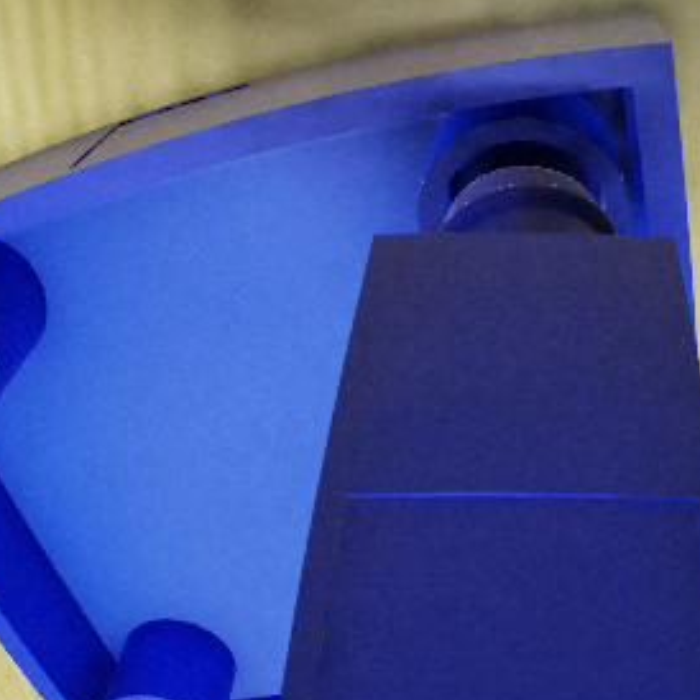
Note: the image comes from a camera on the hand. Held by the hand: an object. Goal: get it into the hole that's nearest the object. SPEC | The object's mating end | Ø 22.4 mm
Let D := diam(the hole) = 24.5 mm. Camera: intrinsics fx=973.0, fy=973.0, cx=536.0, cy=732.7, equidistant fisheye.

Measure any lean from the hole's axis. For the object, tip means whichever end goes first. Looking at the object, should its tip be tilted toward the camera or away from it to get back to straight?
away
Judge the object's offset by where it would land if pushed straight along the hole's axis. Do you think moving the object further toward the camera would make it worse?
Yes
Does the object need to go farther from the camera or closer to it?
Farther from the camera, by 7.0 mm.
